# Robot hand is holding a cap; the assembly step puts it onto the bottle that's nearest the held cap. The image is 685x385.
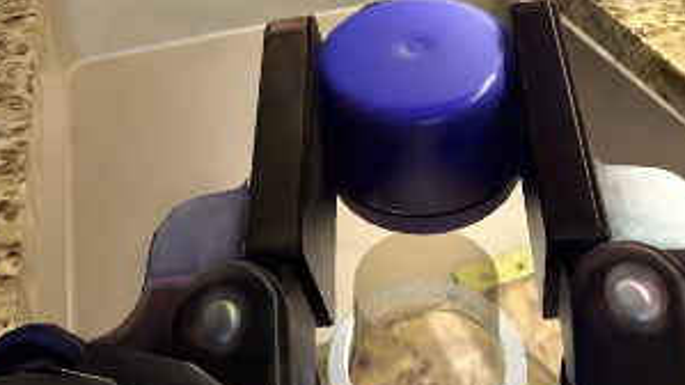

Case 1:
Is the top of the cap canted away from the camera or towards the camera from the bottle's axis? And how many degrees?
6° towards

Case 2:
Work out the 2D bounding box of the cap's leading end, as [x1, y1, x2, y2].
[328, 96, 523, 238]

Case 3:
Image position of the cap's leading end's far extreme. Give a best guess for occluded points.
[423, 95]

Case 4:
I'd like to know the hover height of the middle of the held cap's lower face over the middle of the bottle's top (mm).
19.1

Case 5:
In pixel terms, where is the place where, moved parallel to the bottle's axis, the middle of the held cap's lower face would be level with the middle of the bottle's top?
[426, 252]

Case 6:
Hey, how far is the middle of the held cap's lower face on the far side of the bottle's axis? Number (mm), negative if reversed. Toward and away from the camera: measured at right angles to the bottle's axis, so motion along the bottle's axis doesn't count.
5.7

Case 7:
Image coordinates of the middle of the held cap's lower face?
[425, 160]

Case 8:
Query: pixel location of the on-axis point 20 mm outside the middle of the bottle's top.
[424, 180]

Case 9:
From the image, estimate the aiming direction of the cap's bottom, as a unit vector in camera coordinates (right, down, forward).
[0.10, 0.84, 0.54]

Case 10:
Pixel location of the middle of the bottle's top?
[425, 279]

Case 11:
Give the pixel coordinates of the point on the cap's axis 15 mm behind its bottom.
[417, 84]

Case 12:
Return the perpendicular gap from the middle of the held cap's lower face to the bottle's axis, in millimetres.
5.7
